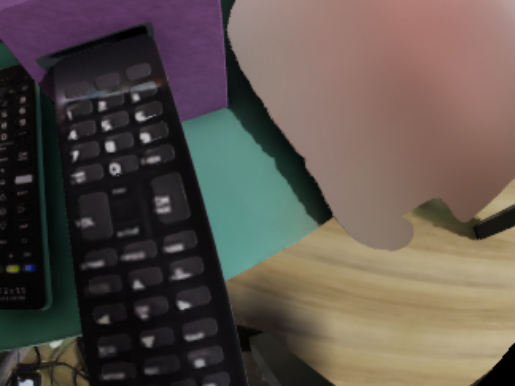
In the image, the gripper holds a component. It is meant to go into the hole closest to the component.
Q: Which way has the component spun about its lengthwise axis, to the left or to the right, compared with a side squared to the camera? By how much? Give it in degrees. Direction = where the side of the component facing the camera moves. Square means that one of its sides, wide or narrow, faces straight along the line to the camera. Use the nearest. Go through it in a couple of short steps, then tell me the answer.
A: Across its leading end, its midline runs from x=61, y=69 to x=150, y=41
Square to the camera, that would run from x=59, y=65 to x=151, y=46
So it's rolled about 9° to the left
=> Left, 9 degrees

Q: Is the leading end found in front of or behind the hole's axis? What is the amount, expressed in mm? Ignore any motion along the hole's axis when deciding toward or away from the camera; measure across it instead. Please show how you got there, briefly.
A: Leading end at x=105, y=56, hole at x=98, y=54
Gap along the axis ≈ 0.1 mm
Pushed straight in, it lands at x=105, y=56
Its miss has a component of 3.2 px away from the viewer
Scale that way ≈ 1.39 px/mm
Offset = 3.2 / 1.39 = 2.3 mm
=> Behind, 2.3 mm

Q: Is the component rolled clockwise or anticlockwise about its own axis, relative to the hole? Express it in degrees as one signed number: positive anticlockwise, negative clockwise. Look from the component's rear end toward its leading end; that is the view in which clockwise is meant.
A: -1
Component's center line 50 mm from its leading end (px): x=126, y=160
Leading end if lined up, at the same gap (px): x=98, y=54
